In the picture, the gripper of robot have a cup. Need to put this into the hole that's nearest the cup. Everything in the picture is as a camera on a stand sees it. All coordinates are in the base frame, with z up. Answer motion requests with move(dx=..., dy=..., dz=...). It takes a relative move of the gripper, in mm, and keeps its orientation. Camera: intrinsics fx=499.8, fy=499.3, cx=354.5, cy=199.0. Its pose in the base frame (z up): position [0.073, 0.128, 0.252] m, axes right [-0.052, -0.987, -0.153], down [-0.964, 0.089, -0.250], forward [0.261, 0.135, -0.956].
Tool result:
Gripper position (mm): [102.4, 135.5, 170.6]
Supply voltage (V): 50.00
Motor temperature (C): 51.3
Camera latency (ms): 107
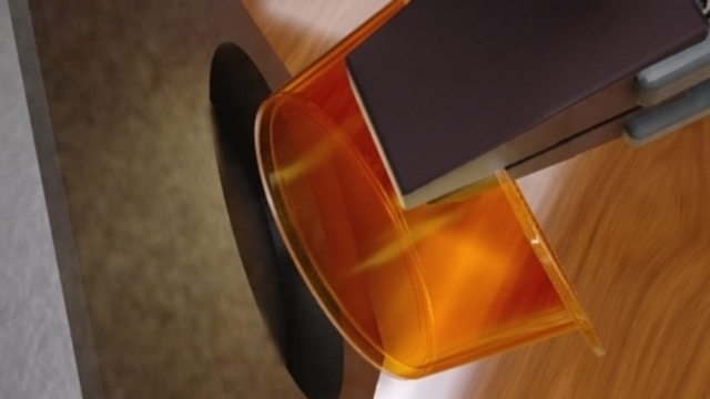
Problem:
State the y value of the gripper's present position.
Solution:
135.5 mm
